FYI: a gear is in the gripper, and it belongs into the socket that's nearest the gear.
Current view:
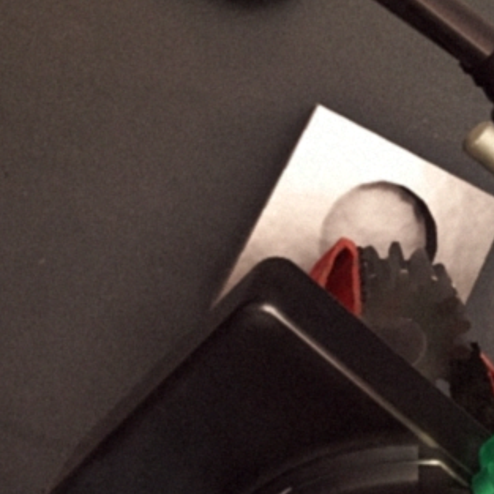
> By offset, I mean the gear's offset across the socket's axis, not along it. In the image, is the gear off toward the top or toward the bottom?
Bottom

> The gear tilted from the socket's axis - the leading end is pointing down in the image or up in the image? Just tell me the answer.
Up

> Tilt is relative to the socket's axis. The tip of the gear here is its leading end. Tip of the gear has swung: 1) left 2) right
2

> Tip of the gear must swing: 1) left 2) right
1

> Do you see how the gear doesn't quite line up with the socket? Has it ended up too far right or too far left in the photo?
It's ended up too far left.

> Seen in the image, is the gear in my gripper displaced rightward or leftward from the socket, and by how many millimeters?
Leftward, 4.5 mm
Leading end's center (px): (390, 305)
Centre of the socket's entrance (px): (379, 241)
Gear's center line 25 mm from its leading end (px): (397, 344)
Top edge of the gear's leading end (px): (391, 240)
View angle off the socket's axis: 15 degrees
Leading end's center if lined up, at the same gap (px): (404, 255)
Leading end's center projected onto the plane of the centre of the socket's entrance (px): (368, 284)
